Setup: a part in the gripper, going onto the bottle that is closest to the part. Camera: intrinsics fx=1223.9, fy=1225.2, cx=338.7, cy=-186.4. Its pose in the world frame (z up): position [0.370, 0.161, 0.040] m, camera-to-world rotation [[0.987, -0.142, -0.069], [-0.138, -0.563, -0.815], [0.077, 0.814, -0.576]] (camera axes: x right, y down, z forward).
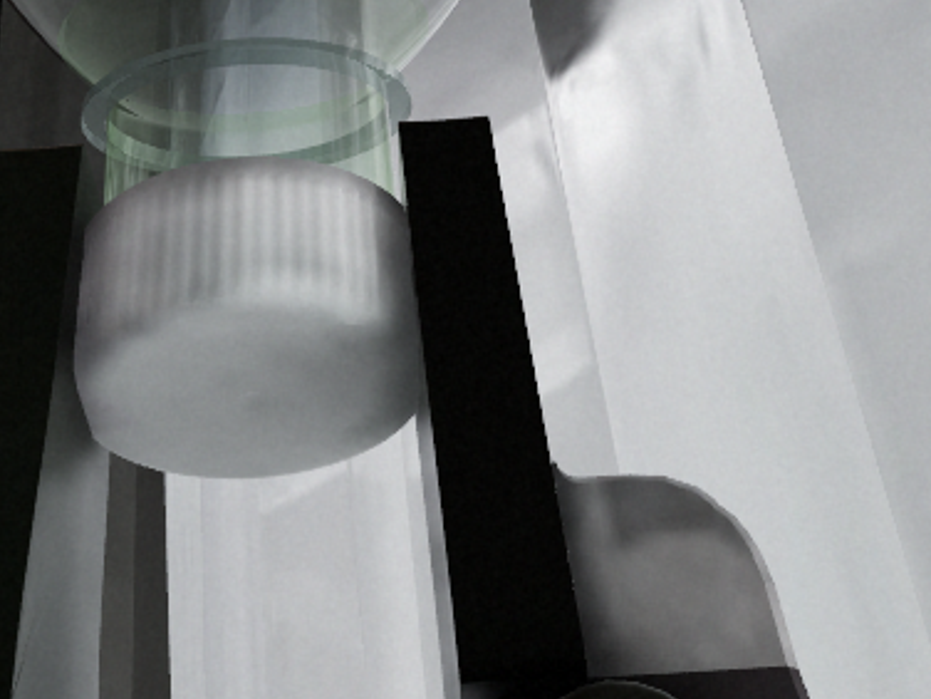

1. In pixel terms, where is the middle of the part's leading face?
[250, 262]

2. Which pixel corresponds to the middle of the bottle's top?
[248, 124]

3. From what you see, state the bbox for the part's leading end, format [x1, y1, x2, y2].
[77, 157, 420, 350]

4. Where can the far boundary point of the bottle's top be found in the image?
[250, 179]

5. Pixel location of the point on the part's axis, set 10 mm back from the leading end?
[252, 386]

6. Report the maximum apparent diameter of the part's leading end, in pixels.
344

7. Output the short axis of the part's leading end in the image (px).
193

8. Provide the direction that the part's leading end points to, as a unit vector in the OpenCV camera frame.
[-0.07, -0.62, 0.78]

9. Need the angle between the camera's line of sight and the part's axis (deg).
58

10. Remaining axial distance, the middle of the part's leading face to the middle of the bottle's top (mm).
11.5 mm

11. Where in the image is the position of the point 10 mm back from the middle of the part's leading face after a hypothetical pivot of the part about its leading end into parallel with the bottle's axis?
[255, 399]

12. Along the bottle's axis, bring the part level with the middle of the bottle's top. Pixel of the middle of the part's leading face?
[245, 123]

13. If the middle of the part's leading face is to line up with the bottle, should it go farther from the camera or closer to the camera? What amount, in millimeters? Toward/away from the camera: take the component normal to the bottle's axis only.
0.2 mm farther

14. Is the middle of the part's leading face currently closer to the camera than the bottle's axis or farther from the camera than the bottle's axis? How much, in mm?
0.2 mm closer

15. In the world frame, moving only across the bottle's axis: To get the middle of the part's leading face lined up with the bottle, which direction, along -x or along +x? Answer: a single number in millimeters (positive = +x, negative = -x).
0.2

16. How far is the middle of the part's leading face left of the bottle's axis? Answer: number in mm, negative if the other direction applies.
0.2

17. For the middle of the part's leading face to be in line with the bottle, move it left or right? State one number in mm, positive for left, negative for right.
-0.2

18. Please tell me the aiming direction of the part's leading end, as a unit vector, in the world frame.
[-0.03, -0.28, -0.96]

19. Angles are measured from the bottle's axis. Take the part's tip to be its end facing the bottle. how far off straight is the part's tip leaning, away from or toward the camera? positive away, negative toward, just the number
+16°

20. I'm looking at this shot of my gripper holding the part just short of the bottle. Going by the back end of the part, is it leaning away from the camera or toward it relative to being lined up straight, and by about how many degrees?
Toward the camera, 16°

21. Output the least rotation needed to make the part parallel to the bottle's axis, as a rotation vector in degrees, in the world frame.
[16, -2, 0]
